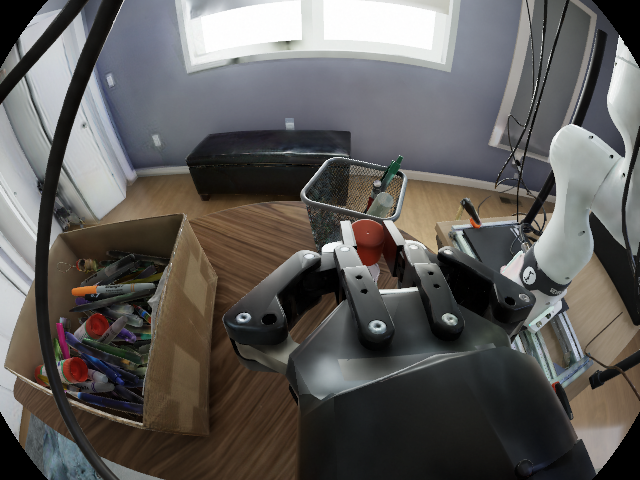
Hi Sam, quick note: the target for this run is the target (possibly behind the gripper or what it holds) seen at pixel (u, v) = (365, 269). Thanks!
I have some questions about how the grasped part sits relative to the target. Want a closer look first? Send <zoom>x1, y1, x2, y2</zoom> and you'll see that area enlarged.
<zoom>310, 230, 410, 330</zoom>
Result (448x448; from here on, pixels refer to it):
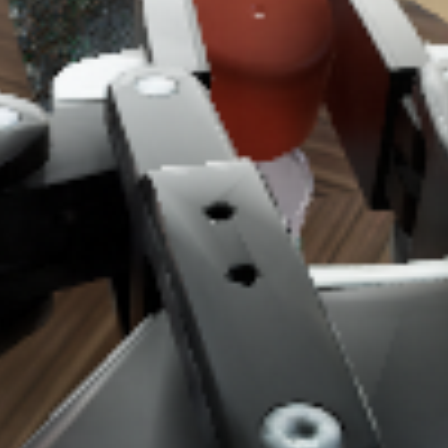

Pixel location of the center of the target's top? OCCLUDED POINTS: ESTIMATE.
(247, 176)

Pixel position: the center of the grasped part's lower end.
(240, 97)

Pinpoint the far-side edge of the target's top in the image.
(258, 126)

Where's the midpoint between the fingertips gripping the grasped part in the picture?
(248, 17)

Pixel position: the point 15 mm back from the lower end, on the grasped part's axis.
(252, 38)

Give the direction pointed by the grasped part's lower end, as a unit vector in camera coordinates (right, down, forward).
[0.01, 0.64, 0.77]

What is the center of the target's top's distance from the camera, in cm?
19.8 cm

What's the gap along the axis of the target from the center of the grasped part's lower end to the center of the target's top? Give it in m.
0.020 m

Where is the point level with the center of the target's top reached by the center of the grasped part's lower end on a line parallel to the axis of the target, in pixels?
(224, 171)

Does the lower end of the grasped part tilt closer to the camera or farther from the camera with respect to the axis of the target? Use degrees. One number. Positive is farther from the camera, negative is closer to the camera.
3

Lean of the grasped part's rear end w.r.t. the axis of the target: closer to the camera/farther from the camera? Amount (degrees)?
3 deg closer
